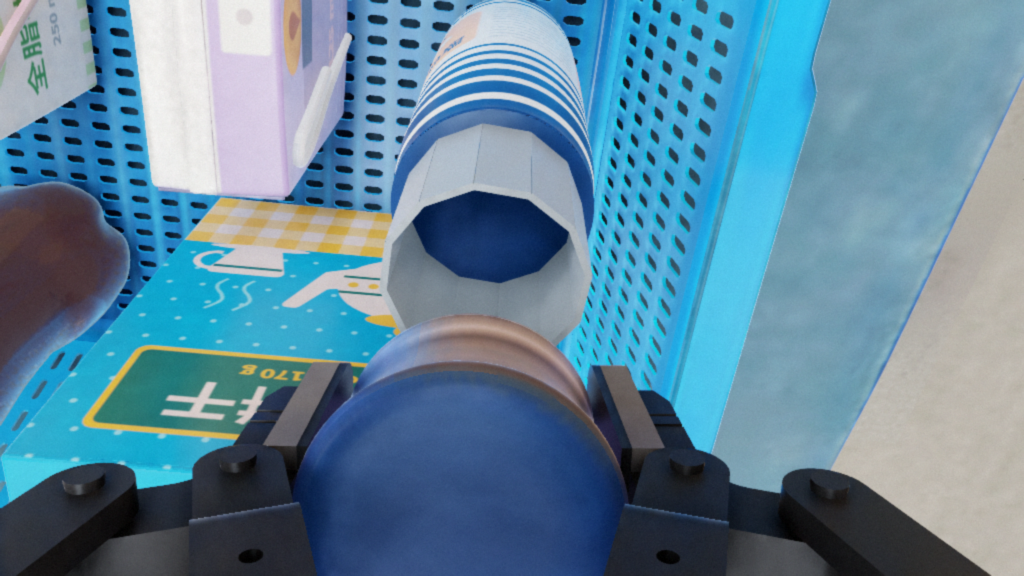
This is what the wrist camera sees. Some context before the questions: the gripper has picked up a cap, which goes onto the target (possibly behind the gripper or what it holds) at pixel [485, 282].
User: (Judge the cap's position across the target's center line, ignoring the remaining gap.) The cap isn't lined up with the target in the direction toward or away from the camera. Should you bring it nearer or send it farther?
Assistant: Nearer

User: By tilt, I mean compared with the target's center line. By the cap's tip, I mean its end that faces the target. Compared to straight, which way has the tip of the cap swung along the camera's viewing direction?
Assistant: Away from the camera
